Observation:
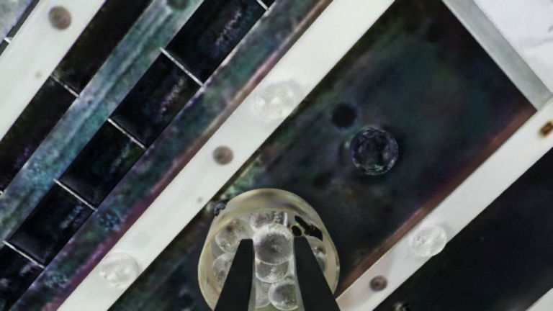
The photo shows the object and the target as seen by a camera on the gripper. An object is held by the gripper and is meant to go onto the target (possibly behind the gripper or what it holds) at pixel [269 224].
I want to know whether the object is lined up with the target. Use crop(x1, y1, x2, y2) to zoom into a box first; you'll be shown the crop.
crop(210, 190, 310, 290)
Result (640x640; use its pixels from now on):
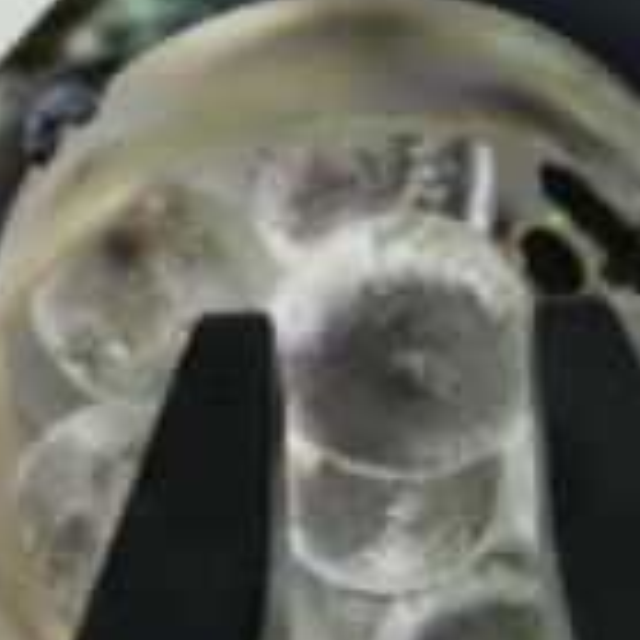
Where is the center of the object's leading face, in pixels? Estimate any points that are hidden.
(404, 337)
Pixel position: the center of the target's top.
(375, 219)
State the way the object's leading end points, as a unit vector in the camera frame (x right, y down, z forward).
[-0.04, -0.28, 0.96]
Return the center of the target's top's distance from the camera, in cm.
15.9 cm
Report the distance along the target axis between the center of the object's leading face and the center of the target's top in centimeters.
1.79 cm
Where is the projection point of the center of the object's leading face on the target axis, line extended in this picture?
(387, 368)
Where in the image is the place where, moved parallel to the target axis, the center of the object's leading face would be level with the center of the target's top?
(391, 191)
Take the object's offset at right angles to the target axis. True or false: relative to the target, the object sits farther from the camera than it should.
False
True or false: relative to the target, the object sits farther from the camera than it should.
False
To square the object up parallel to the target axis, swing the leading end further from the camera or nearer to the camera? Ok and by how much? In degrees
nearer, 1°
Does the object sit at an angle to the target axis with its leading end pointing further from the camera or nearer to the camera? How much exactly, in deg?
further, 1°
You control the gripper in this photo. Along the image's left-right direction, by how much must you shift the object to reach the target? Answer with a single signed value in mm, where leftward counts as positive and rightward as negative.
+1.1 mm
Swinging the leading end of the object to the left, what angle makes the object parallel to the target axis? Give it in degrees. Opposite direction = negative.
0
